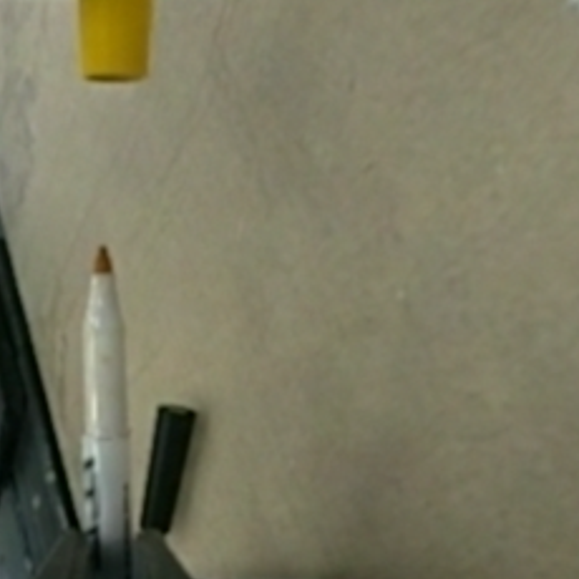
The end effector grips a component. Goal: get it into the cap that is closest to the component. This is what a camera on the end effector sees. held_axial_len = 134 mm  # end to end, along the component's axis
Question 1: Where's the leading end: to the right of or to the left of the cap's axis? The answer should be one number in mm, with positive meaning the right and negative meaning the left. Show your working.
Leading end at (102,245), cap at (114,78)
Gap along the axis ≈ 23.9 mm
Pushed straight in, it lands at (100,79)
Its miss has a component of 14.1 px to the left
Scale that way ≈ 6.4 px/mm
Offset = 14.1 / 6.4 = 2.2 mm
So: -2.2
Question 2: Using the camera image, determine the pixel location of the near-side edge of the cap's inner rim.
(115,74)
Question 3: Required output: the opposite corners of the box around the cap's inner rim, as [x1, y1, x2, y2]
[85, 74, 144, 82]
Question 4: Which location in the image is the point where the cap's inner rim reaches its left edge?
(84,78)
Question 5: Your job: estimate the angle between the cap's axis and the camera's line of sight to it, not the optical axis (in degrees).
84 deg
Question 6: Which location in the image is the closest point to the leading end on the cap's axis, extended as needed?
(115,245)
